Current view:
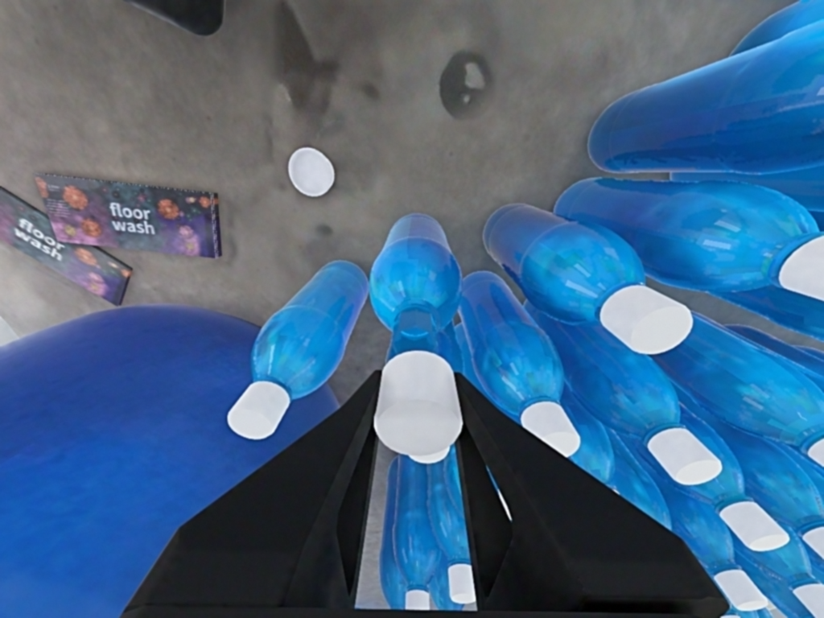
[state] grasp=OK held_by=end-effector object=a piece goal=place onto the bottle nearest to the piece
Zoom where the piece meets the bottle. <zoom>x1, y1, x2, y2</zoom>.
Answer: <zoom>320, 270, 520, 470</zoom>
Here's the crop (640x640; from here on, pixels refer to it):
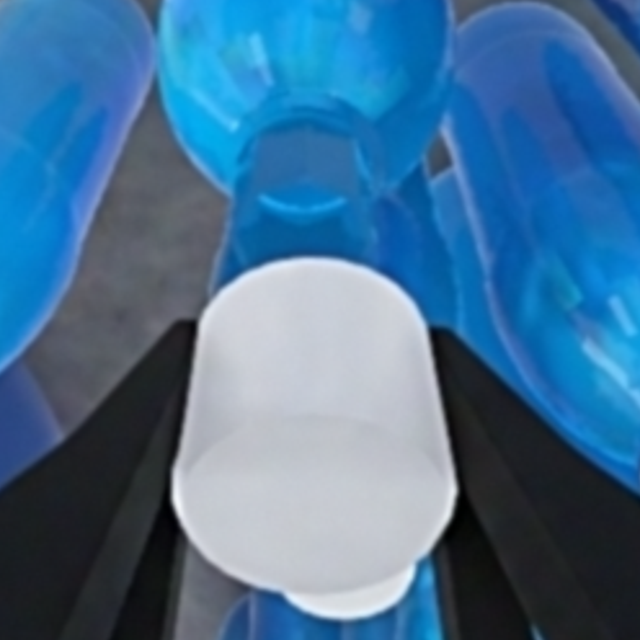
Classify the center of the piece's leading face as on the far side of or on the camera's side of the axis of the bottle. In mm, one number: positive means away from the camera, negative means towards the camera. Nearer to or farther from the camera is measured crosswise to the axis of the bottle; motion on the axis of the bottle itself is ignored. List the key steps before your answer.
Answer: Leading end at (311, 353), bottle at (301, 239)
Gap along the axis ≈ 34.1 mm
Pushed straight on, it lands at (312, 210)
Its miss has a component of 28.4 px towards the camera
Scale that way ≈ 4.95 px/mm
Offset = 28.4 / 4.95 = 5.7 mm
Answer: -5.7
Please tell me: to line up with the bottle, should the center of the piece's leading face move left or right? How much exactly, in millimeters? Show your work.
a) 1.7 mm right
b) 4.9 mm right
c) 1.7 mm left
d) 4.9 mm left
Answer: Leading end at (311, 353), bottle at (301, 239)
Gap along the axis ≈ 34.1 mm
Pushed straight on, it lands at (312, 210)
Its miss has a component of 10.1 px right
Scale that way ≈ 5.93 px/mm
Offset = 10.1 / 5.93 = 1.7 mm
Answer: c
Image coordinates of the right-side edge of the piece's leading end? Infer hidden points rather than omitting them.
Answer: (428, 354)
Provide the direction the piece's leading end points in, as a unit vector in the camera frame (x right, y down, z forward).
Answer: [0.01, -0.46, 0.89]
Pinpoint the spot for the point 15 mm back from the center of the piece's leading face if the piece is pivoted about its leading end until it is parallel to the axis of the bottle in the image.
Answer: (311, 443)
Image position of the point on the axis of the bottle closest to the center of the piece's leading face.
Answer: (298, 385)
